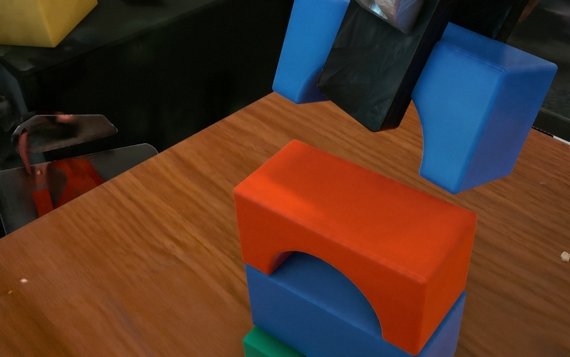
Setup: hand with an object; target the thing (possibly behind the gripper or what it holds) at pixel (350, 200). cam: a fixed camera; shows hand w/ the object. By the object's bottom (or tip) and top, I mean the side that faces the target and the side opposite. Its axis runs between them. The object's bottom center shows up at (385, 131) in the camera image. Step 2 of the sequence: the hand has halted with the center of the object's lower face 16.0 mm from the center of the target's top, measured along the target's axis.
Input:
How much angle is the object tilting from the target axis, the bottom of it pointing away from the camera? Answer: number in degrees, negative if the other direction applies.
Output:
-15
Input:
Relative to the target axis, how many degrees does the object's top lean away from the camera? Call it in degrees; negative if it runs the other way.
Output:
15
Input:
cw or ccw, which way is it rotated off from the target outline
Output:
cw
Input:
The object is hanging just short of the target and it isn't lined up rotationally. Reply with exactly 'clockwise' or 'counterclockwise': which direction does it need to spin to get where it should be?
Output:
counterclockwise
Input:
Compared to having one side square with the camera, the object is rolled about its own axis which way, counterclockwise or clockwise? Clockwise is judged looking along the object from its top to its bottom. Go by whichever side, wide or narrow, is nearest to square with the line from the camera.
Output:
clockwise
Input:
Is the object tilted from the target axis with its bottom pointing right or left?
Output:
left
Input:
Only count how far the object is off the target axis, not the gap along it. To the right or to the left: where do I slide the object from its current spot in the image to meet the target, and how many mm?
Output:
To the left, 8.5 mm
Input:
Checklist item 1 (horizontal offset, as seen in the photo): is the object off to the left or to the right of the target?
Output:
Right
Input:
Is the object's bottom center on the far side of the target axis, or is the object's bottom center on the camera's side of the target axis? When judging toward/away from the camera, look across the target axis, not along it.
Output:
far side
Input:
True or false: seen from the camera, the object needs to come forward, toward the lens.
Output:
True
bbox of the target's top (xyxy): [229, 136, 481, 284]
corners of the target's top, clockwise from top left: (229, 188), (293, 136), (481, 212), (425, 284)
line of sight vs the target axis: 49 degrees
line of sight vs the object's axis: 71 degrees
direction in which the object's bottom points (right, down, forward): [-0.24, 0.87, 0.43]
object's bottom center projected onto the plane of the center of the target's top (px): (383, 179)
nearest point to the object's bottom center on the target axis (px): (351, 152)
